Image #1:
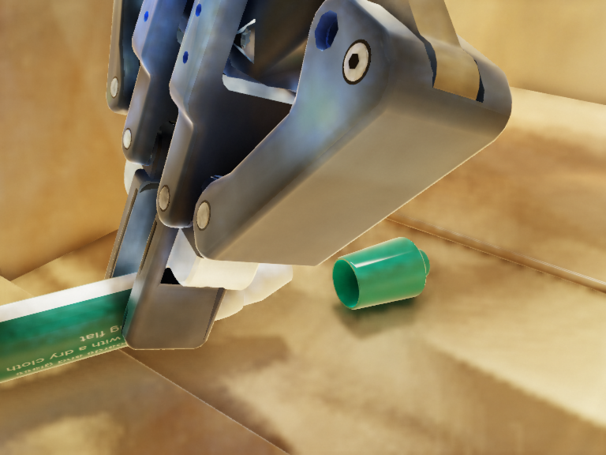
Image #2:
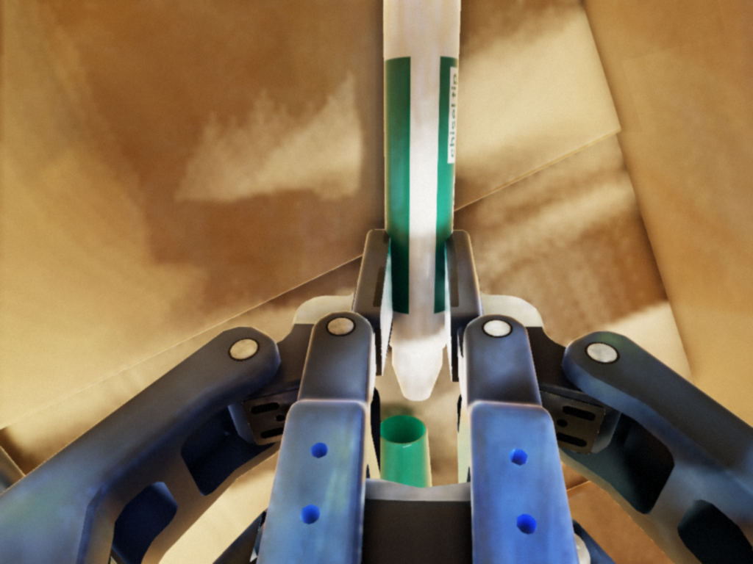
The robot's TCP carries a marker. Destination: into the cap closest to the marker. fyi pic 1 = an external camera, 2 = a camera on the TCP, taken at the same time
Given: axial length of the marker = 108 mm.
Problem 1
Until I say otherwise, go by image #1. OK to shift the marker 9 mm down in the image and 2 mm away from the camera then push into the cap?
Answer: No. Tilt the marker's tail end 2 deg towards the camera, pivoting on its leading end. Then make that move, and push it straight in.
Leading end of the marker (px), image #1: x=286, y=267
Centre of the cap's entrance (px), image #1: x=345, y=283
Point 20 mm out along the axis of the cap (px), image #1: x=286, y=299
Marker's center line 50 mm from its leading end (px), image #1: x=110, y=314
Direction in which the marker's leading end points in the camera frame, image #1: [0.89, -0.22, 0.40]
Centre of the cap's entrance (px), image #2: x=402, y=428
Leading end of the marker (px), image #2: x=416, y=393
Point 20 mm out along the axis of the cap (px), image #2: x=400, y=374
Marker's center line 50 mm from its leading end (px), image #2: x=418, y=226
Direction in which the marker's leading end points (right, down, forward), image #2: [0.01, 0.96, 0.29]
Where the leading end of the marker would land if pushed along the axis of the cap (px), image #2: x=417, y=444
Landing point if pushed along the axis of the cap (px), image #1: x=340, y=253

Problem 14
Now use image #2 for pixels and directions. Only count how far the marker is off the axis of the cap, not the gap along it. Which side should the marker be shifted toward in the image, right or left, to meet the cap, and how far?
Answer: Left, 5 mm
